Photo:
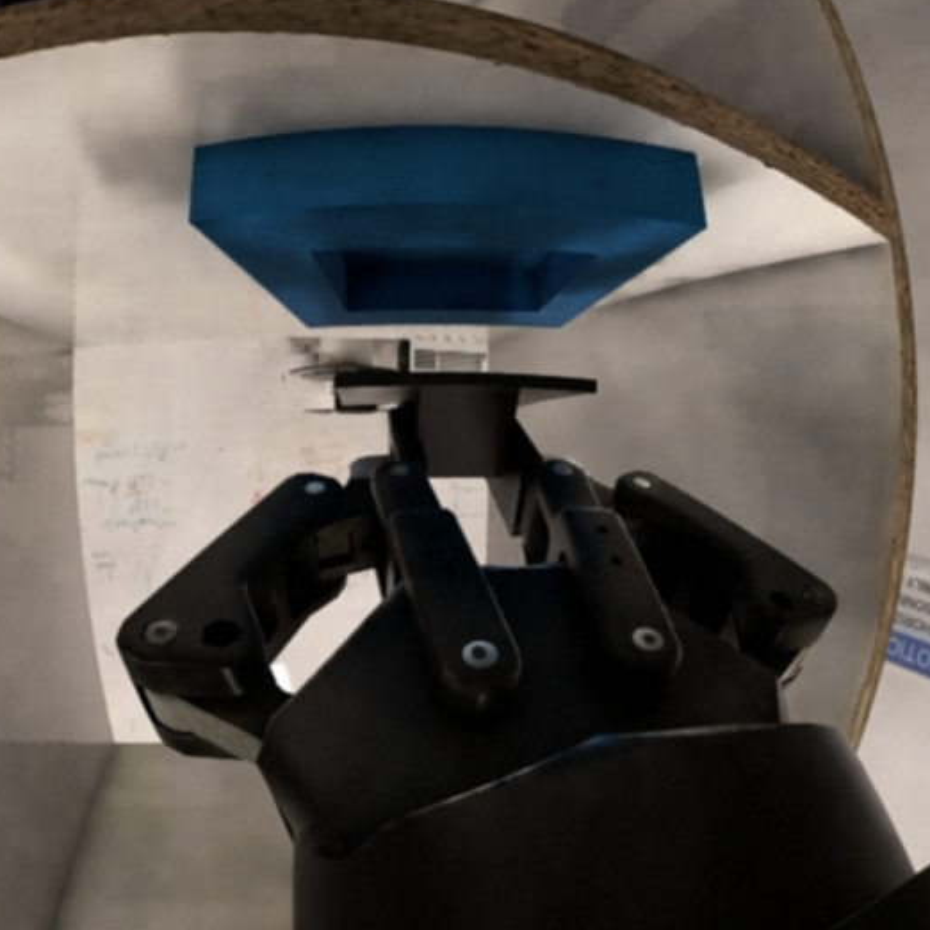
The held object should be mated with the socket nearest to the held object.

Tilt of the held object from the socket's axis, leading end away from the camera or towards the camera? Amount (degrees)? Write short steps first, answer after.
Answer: If it were straight, the held object would be seen about 85° from end-on
It's seen about 84° from end-on
Its tail end leans 85 - 84 = 1° towards the camera, so its leading end points away from the camera
=> Away, 1°
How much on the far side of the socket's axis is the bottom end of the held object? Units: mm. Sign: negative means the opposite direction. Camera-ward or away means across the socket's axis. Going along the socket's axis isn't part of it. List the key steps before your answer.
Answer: Leading end at x=449, y=383, socket at x=448, y=284
Gap along the axis ≈ 28.2 mm
Pushed straight in, it lands at x=447, y=292
Its miss has a component of 7.7 px away from the camera
Scale that way ≈ 0.83 px/mm
Offset = 7.7 / 0.83 = 9.3 mm
=> 9.3
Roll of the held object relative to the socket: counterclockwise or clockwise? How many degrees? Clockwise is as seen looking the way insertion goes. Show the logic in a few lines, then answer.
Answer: Across its leading end, its midline runs from x=338, y=383 to x=552, y=386
Matched to the socket, that would run from x=339, y=384 to x=555, y=385
So it's rolled about 6° clockwise
=> Clockwise, 6°
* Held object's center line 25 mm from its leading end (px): x=449, y=466
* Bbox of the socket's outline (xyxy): [309, 251, 599, 312]
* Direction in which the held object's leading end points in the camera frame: [-0.01, -0.99, -0.14]
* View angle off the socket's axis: 75°
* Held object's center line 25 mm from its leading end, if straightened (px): x=449, y=466
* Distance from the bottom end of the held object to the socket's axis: 9.3 mm
